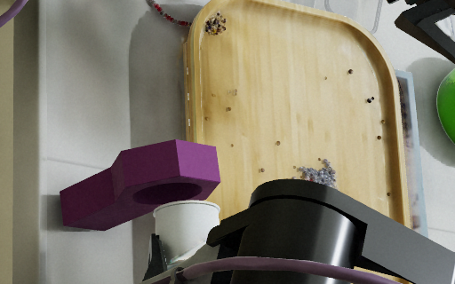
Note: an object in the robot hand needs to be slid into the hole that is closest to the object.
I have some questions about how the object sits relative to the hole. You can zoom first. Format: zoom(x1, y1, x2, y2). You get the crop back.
zoom(110, 104, 290, 284)
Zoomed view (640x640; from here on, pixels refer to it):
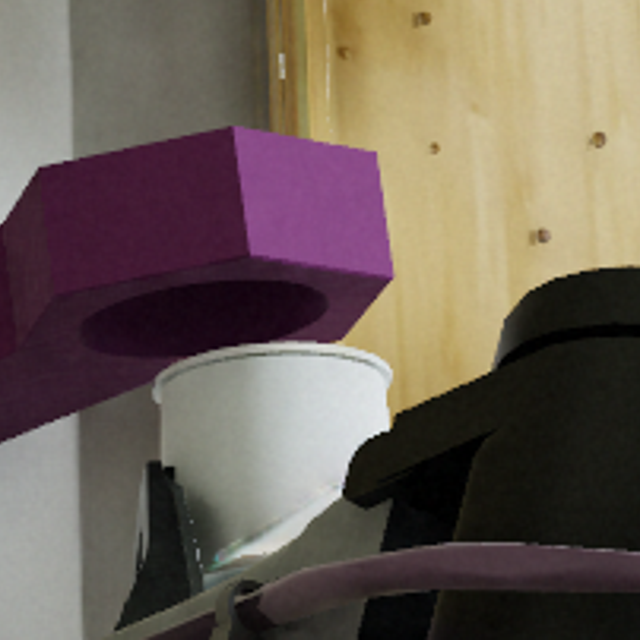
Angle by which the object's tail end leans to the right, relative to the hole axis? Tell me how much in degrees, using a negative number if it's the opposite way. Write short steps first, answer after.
Leading end at (271, 378)
30 mm back along its center line: (279, 518)
If it were straight, that would be at (290, 518)
The difference has a component of 10.5 px to the left
At about 4.93 px/mm, that's 10.5 / 4.93 = 2.1 mm
Its tail end leans asin(2.1 / 30) = 4° that way, so its leading end points to the right
So: -4
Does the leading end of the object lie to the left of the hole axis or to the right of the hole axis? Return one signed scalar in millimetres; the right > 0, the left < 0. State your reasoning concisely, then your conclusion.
Leading end at (271, 378), hole at (202, 319)
Gap along the axis ≈ 14.0 mm
Pushed straight in, it lands at (263, 313)
Its miss has a component of 60.6 px to the right
Scale that way ≈ 4.88 px/mm
Offset = 60.6 / 4.88 = 12.4 mm
So: 12.4
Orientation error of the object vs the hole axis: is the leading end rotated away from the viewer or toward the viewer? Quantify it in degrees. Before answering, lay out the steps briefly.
If it were straight, the object would be seen about 74° from end-on
It's seen about 73° from end-on
Its tail end leans 74 - 73 = 1° toward the viewer, so its leading end points away from the viewer
So: away, 1°
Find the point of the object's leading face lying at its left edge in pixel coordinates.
(152, 385)
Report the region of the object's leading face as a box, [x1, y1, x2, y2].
[152, 341, 390, 413]
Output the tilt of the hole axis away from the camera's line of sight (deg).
74°
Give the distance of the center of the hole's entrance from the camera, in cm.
131.5 cm
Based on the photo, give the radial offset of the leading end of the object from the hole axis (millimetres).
12.5 mm
